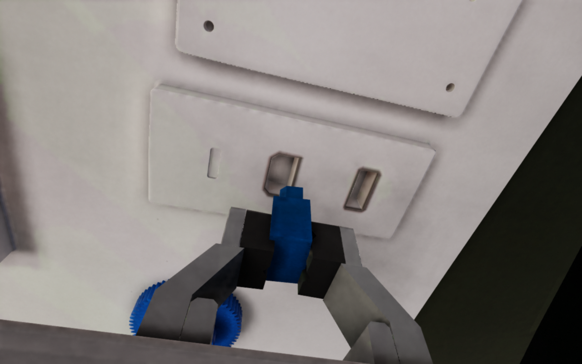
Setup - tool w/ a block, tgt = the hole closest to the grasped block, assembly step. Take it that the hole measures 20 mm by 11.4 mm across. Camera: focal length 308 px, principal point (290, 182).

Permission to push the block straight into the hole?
Not yet. Tilt the block's rear end 5 degrees right and 6 degrees toward the camera, pivoting on its leading end. Turn it 6 degrees clockwise, as seen from its rear end. Shift the block 2 mm left. Then slide it straight in.
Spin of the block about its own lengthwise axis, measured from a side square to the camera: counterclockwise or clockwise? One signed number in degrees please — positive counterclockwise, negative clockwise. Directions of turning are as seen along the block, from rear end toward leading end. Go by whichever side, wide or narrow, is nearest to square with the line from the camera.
-6
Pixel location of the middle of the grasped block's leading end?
(288, 204)
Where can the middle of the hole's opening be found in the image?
(281, 176)
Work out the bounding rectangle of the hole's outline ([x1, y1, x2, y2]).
[264, 154, 298, 197]
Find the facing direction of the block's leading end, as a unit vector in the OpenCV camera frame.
[0.02, -0.60, 0.80]
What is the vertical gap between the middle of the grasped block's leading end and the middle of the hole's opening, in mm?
22 mm
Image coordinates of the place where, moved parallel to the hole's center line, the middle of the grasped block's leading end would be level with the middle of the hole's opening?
(285, 175)
